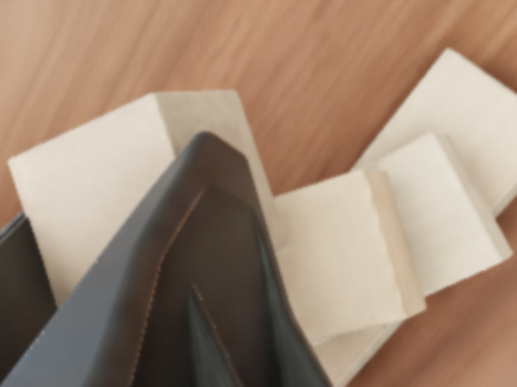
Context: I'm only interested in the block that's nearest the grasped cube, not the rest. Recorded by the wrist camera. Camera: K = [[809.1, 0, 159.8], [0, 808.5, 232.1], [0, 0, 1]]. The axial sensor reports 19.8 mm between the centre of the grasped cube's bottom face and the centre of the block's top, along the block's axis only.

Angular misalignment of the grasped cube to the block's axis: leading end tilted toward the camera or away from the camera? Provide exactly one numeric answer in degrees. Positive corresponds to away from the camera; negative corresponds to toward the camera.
+1
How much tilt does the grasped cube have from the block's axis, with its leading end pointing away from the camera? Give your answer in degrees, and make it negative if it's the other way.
+1
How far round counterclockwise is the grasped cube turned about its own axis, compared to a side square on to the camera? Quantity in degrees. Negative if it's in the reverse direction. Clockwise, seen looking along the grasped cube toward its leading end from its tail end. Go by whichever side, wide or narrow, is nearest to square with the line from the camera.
+4
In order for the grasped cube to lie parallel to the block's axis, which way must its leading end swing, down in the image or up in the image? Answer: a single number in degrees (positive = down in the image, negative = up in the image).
+8
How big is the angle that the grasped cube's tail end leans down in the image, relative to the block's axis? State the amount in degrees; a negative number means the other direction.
+8
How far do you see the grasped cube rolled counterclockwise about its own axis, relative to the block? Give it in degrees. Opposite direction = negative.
0
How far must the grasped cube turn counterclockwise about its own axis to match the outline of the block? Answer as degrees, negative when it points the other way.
0
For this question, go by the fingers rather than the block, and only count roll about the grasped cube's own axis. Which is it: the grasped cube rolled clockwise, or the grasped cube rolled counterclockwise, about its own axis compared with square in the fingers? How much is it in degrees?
1 deg counterclockwise
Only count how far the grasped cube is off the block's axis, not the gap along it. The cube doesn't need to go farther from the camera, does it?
No, it doesn't.
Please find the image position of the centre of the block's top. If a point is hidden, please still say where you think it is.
x=314, y=262
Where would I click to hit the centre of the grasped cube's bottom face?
x=192, y=194
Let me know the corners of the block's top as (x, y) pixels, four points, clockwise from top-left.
x=230, y=210, x=363, y=166, x=408, y=320, x=268, y=350
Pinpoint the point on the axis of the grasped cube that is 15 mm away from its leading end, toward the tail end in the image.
x=150, y=206
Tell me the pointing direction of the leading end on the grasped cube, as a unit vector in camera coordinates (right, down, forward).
[0.50, -0.17, 0.85]
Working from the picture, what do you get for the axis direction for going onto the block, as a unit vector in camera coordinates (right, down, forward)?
[0.54, -0.04, 0.84]
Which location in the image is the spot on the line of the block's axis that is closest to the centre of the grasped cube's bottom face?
x=271, y=270
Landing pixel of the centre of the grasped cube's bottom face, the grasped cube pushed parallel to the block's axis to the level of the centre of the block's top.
x=241, y=193
